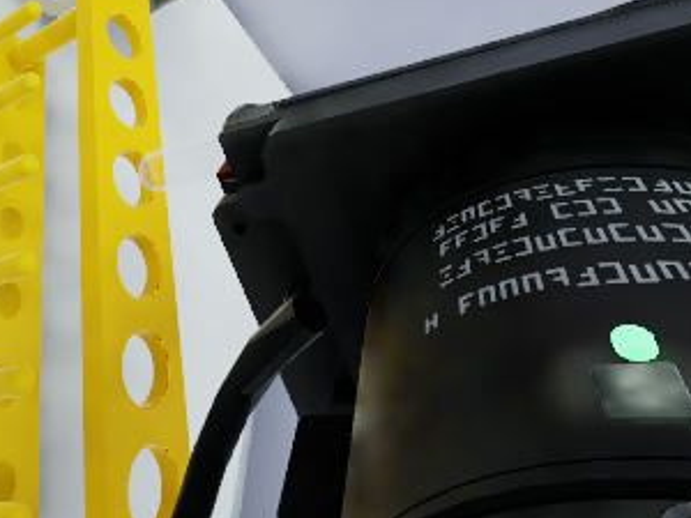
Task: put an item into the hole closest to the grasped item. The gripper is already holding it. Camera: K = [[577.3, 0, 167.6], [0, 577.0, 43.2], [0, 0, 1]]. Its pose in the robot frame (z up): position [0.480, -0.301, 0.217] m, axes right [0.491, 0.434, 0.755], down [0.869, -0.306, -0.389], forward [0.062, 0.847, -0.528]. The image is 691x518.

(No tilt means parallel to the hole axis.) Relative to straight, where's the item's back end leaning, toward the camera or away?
It's leaning away from the camera.
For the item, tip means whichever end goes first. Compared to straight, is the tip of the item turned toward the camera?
Yes
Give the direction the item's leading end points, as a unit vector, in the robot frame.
[-0.11, -0.05, -0.99]
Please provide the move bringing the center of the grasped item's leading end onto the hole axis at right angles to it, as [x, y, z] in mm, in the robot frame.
[-0.1, -0.2, 0.0]
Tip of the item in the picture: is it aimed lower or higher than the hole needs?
higher
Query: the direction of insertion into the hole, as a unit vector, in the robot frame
[0.00, 0.00, -1.00]
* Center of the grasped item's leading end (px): (142, 175)
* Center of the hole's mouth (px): (134, 177)
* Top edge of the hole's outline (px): (125, 150)
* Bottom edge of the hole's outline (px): (144, 206)
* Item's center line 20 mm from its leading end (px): (186, 164)
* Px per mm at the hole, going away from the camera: 1.7
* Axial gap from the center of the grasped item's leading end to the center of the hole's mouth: 3.8 mm
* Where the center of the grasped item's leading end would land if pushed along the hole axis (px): (134, 177)
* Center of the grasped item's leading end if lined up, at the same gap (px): (141, 175)
